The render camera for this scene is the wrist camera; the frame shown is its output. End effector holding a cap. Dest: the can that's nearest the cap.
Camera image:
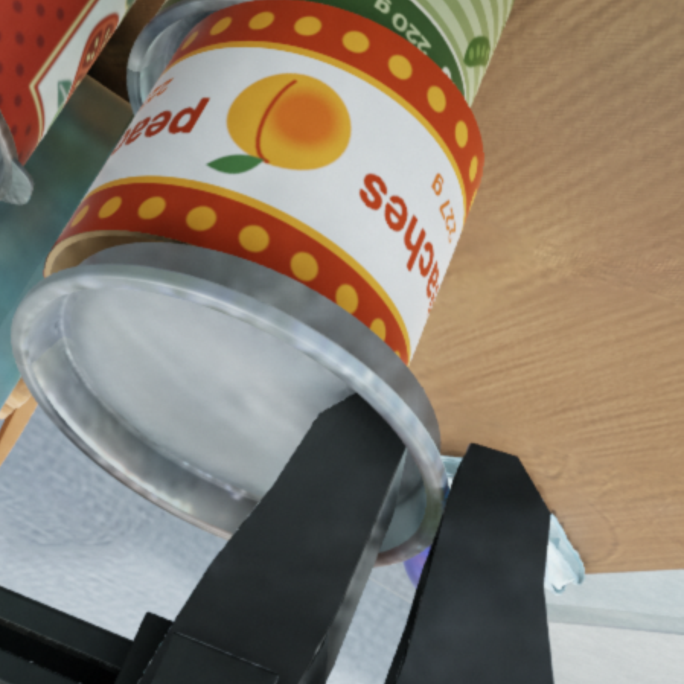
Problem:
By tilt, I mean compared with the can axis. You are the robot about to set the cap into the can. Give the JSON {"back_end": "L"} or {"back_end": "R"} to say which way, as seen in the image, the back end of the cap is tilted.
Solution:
{"back_end": "L"}
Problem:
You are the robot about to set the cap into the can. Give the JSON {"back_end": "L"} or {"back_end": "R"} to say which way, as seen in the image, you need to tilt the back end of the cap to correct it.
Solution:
{"back_end": "R"}
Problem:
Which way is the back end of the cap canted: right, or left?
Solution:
It's canted left.
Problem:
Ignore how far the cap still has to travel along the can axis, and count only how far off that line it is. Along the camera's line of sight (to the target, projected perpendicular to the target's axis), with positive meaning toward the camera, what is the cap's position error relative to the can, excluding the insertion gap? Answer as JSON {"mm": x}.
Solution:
{"mm": 24}
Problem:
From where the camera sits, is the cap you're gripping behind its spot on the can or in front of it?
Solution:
In front
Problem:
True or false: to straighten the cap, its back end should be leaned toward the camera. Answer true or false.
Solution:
false
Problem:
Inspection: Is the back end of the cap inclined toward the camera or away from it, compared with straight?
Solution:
The back end is inclined 6° toward the camera.
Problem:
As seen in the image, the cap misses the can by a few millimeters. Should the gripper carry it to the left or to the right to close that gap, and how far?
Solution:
To the left, 7 mm
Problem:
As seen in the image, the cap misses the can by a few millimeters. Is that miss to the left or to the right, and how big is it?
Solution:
To the right, 7 mm
